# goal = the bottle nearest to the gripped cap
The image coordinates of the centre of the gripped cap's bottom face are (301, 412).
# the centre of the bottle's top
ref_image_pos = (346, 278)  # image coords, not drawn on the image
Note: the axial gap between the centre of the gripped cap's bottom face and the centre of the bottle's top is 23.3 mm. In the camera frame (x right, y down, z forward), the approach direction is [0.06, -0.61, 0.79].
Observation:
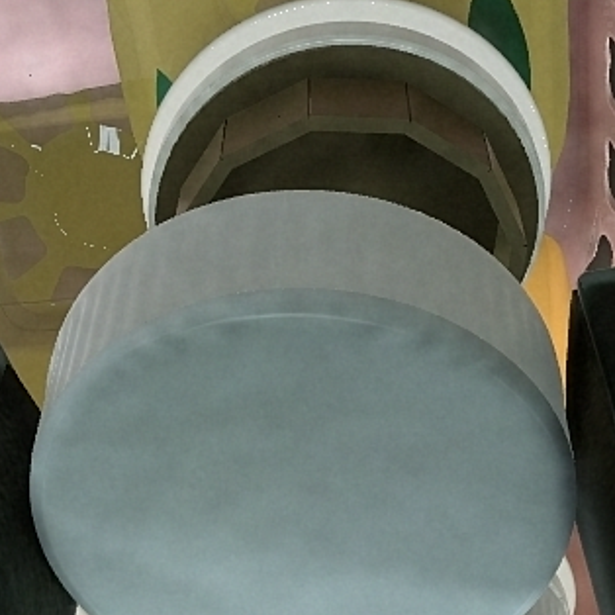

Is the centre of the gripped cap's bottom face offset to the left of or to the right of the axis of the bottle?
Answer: Left
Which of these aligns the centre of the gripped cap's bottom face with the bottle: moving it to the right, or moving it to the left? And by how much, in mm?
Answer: 3.8 mm right
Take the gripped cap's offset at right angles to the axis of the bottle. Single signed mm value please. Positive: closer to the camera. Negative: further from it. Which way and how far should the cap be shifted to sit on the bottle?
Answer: -2.4
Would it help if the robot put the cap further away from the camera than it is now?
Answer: Yes
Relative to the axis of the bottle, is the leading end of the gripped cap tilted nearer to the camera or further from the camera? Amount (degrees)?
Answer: 1.0° nearer
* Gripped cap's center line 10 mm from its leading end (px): (299, 501)
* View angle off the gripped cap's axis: 39.1°
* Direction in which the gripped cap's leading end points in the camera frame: [0.06, -0.62, 0.78]
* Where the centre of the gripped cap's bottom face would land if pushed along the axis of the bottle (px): (305, 256)
